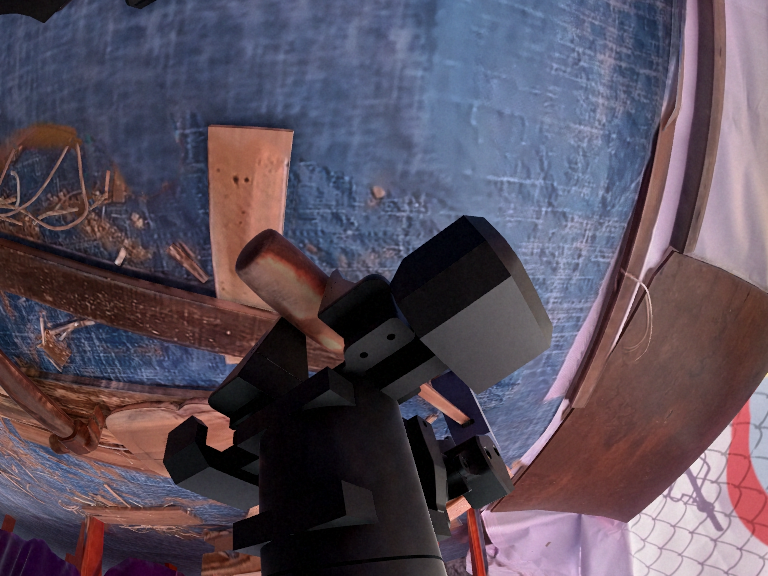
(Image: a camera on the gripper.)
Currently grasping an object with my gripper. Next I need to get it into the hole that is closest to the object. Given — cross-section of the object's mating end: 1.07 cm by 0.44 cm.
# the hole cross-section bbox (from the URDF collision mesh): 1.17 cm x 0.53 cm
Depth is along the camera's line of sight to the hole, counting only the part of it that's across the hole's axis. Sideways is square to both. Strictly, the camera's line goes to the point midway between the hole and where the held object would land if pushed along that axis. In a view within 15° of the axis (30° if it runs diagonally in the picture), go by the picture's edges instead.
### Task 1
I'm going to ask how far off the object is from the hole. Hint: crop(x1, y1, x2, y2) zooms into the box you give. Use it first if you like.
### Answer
crop(420, 370, 520, 470)
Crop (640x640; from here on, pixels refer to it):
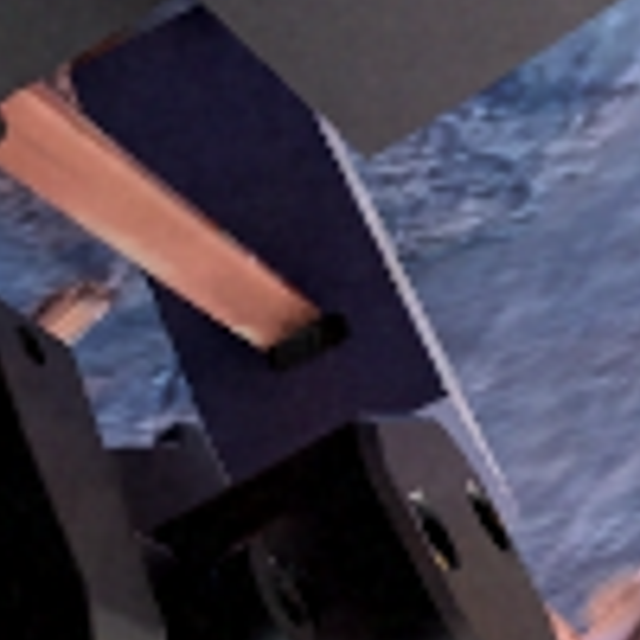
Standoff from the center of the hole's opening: 1.9 mm
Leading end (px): [292, 330]
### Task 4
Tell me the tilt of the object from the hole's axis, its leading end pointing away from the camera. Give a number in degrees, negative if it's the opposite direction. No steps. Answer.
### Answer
2.2
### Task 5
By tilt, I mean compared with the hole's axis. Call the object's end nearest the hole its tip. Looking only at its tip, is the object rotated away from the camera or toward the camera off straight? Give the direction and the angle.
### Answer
Away from the camera, 2.2°
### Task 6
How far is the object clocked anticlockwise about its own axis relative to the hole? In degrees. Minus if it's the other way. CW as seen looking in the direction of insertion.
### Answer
-0.2
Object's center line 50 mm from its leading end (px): [141, 212]
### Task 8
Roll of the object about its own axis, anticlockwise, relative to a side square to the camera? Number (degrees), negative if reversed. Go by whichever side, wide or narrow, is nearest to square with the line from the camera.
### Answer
-24.2
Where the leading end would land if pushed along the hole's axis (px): [296, 336]
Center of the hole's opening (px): [308, 342]
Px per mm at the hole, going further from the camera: 5.6
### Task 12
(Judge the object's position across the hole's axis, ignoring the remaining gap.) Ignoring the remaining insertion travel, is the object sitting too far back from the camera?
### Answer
Yes.
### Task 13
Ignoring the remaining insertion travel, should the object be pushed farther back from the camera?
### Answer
No.
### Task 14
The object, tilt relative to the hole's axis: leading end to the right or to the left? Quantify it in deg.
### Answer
Right, 9.1 degrees
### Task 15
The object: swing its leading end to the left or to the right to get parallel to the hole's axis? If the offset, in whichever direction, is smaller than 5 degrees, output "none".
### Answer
Left
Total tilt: 9.3 degrees
